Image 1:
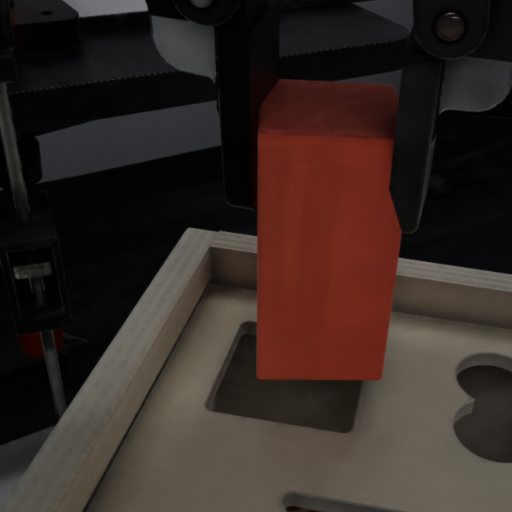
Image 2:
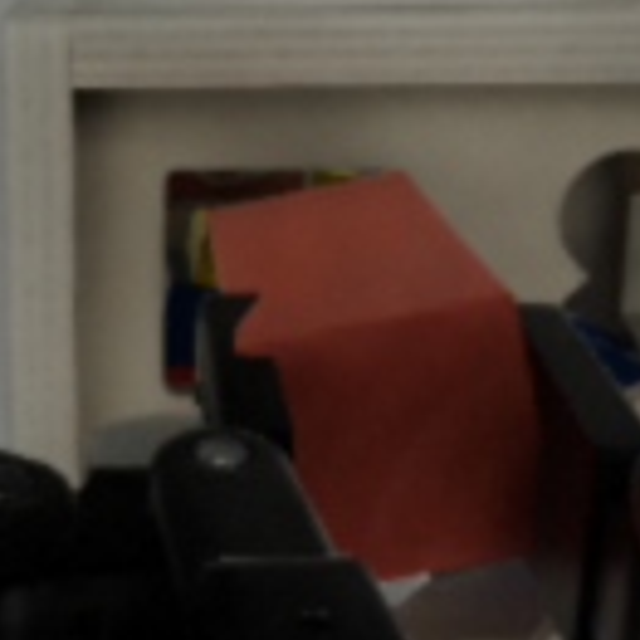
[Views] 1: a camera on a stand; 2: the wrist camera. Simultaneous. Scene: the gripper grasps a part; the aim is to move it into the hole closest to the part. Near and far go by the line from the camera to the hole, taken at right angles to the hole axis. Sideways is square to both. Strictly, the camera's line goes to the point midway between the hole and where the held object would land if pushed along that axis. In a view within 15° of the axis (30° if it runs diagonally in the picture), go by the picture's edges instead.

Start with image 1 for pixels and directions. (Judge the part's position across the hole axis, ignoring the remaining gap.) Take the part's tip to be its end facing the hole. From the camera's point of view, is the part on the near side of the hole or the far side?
The far side.
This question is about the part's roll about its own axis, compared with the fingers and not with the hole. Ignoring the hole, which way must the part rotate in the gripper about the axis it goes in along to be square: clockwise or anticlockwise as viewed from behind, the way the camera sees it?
clockwise
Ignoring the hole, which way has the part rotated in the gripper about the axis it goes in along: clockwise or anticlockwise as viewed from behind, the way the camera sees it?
anticlockwise
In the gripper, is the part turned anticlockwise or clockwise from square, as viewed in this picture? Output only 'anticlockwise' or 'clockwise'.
anticlockwise
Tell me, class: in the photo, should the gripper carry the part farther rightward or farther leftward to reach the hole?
It should carry it farther leftward.
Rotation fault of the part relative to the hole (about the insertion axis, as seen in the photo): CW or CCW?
CCW
